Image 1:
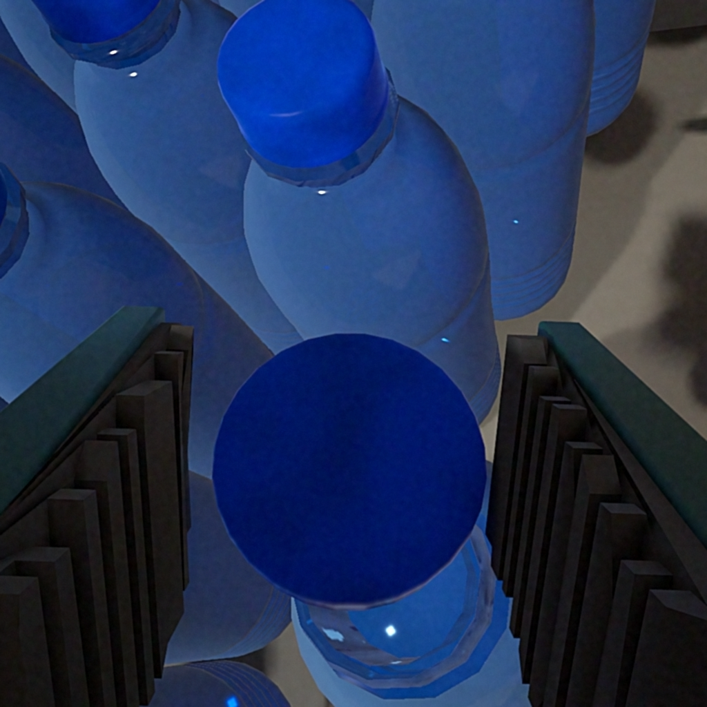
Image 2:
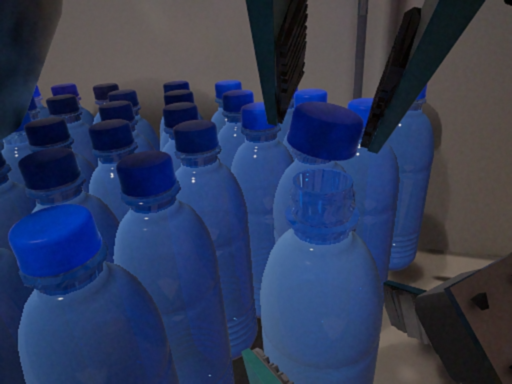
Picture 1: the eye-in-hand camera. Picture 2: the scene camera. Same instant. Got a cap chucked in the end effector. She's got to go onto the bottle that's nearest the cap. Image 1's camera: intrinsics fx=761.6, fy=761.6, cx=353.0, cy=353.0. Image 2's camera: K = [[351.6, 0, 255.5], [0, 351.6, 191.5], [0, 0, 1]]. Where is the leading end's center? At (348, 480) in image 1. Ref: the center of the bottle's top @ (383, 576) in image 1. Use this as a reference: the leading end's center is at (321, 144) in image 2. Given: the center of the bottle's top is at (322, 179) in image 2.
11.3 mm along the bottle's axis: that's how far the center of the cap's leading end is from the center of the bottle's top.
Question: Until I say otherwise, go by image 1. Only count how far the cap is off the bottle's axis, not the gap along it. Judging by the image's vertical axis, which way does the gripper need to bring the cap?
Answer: Down

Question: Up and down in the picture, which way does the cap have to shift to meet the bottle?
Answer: Down

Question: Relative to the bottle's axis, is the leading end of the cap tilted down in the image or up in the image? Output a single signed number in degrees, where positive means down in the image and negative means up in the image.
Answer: -1

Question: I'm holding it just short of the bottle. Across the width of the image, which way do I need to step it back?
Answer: To the right.

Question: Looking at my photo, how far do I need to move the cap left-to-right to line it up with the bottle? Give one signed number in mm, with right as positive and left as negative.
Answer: +2 mm
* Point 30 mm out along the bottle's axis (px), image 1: (325, 557)
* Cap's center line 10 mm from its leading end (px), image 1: (349, 464)
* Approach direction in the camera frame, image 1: [0.21, 0.33, 0.92]
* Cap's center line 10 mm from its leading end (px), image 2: (327, 121)
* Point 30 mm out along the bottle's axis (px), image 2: (324, 105)
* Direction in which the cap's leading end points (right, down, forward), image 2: [-0.15, 0.84, 0.52]
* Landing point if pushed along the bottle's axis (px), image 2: (320, 169)
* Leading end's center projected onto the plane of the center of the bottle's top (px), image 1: (367, 495)
